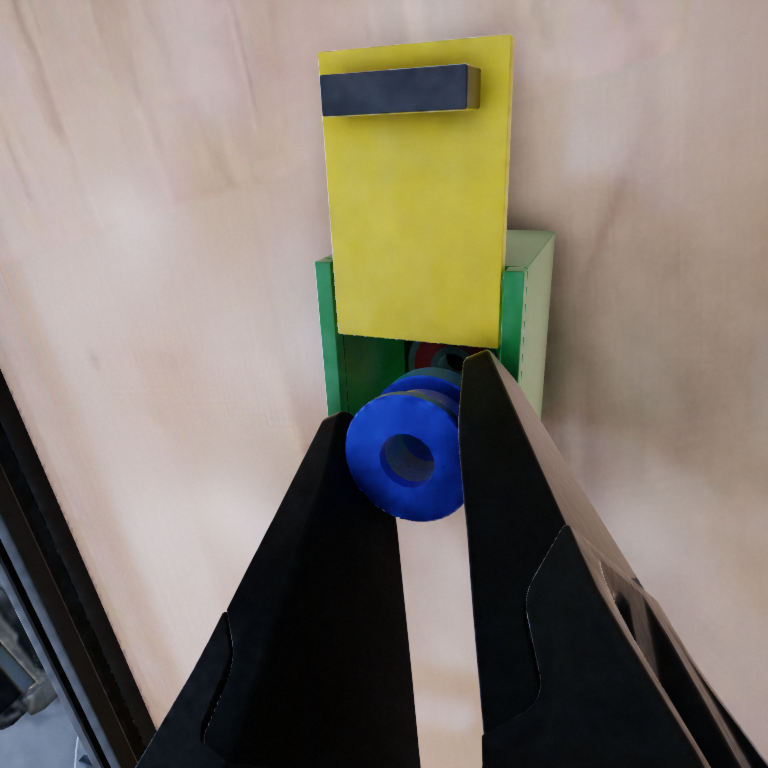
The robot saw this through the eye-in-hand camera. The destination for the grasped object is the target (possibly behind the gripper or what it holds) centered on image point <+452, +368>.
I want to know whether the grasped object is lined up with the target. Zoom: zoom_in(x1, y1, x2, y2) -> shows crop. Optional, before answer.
zoom_in(340, 260, 580, 500)
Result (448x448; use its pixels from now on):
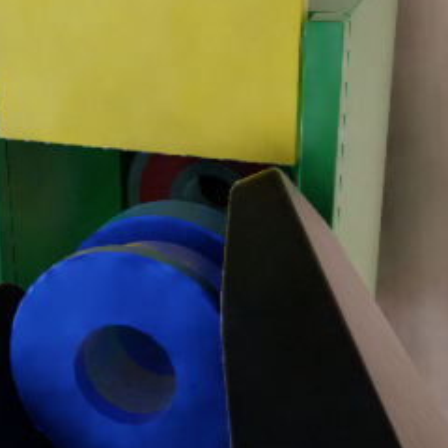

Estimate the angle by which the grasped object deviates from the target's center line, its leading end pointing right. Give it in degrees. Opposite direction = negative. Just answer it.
1

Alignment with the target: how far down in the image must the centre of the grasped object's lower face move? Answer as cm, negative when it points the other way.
-0.05

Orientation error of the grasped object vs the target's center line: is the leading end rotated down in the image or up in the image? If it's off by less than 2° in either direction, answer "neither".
Down

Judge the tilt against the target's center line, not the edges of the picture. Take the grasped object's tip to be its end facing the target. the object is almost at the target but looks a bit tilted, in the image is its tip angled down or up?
its tip is angled down.
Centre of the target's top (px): (209, 201)
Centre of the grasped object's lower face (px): (181, 308)
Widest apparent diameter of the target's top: 180 px
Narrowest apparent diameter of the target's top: 159 px
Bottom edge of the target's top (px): (205, 281)
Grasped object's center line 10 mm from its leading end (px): (142, 354)
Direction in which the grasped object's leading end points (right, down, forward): [0.39, -0.31, 0.87]
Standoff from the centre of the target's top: 2.28 cm
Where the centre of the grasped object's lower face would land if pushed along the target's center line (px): (245, 211)
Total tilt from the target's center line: 5°
